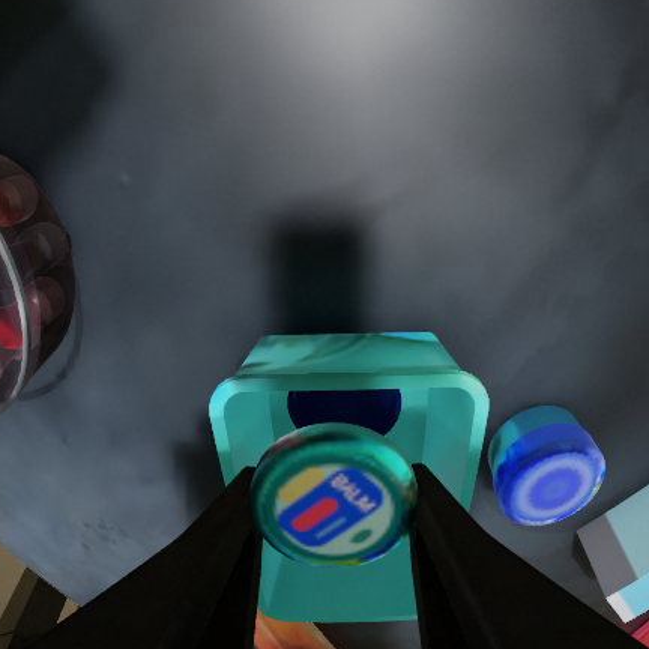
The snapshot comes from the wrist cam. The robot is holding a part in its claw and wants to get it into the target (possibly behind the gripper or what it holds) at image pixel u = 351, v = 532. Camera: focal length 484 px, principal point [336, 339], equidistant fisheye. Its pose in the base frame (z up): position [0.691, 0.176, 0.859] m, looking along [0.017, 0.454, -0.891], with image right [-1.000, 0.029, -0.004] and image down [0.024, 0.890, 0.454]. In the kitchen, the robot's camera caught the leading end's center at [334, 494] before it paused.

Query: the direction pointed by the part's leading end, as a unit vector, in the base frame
[0.01, 0.15, -0.99]
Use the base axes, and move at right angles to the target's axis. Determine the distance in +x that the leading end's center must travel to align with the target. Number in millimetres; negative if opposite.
-3.8
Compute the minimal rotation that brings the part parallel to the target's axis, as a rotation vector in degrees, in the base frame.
[-9, 0, 0]
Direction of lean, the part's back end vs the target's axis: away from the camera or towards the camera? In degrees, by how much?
towards, 9°
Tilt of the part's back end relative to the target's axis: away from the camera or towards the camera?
towards
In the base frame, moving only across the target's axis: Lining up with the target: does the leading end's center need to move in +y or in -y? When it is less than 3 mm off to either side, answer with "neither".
+y
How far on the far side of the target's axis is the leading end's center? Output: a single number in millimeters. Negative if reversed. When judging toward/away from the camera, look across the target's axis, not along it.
-34.0
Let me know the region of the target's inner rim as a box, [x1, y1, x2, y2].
[218, 384, 478, 617]
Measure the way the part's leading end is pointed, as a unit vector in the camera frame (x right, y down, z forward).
[0.00, -0.32, 0.95]
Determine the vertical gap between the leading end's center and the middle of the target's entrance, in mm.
17.4 mm
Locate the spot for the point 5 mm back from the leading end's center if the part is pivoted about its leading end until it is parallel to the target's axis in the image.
[333, 510]
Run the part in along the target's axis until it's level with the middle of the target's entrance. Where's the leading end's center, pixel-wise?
[334, 444]
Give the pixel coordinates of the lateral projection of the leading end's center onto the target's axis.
[352, 580]
